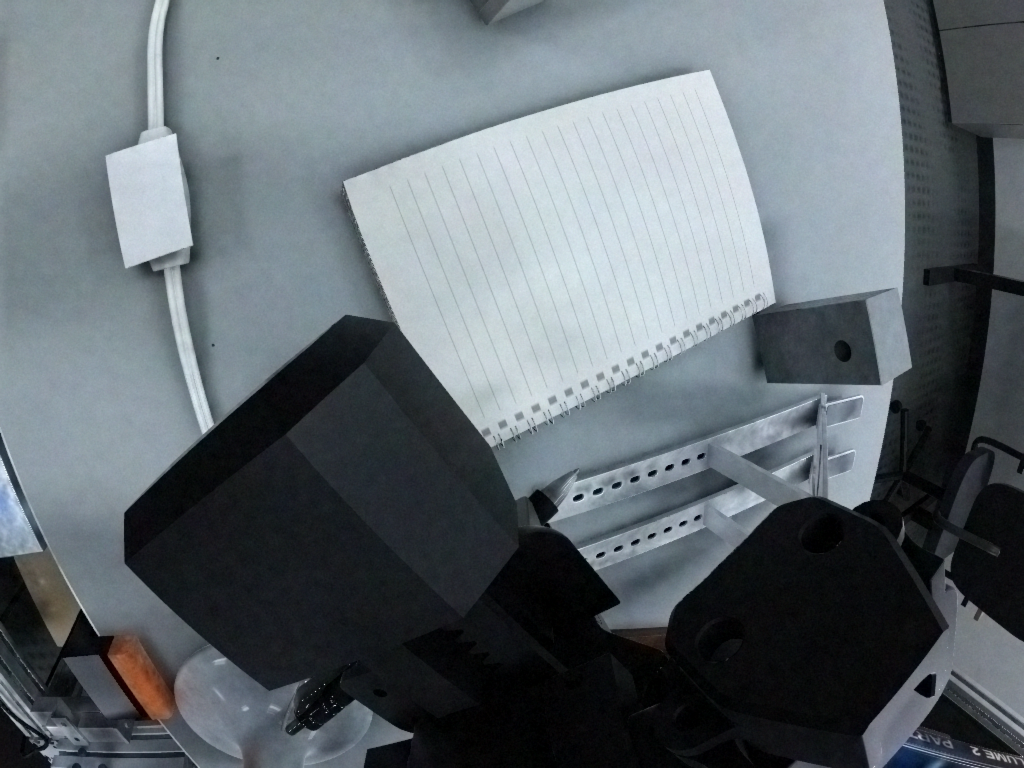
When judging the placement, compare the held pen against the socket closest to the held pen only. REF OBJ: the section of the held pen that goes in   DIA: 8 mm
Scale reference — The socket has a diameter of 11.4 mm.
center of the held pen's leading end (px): [579, 468]
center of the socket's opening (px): [842, 351]
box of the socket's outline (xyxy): [834, 340, 851, 362]
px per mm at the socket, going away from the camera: 1.4
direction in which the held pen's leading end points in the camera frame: [0.71, -0.64, 0.28]
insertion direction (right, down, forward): [0.93, -0.29, 0.24]
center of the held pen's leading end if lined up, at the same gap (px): [577, 462]
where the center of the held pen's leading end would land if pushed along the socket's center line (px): [844, 355]
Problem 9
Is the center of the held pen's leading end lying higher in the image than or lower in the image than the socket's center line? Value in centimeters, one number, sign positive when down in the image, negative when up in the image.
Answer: 0.3
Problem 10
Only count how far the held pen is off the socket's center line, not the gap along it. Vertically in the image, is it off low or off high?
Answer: Low
